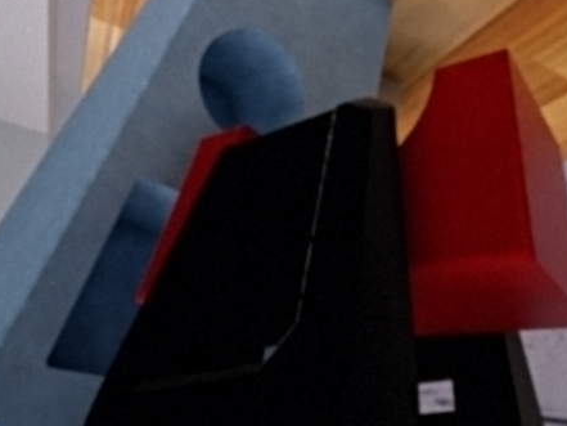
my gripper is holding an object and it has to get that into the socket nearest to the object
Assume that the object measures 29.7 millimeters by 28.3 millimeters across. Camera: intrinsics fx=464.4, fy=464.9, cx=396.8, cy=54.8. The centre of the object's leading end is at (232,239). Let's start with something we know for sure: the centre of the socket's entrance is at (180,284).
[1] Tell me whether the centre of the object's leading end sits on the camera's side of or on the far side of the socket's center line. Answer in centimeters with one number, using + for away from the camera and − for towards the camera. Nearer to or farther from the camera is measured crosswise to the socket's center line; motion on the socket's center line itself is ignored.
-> 0.43
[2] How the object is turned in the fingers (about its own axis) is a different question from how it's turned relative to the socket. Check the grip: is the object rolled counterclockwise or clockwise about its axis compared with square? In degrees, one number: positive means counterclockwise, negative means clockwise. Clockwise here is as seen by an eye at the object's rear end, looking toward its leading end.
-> -2
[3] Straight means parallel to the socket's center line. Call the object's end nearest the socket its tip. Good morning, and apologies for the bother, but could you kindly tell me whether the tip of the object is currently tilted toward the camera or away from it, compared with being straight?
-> Toward
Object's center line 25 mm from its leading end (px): (341,221)
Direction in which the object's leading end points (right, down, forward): [-0.88, 0.28, 0.39]
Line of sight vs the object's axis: 44°
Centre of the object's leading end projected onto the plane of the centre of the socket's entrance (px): (201,245)
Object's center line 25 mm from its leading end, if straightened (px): (320,222)
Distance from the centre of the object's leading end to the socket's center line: 0.77 cm
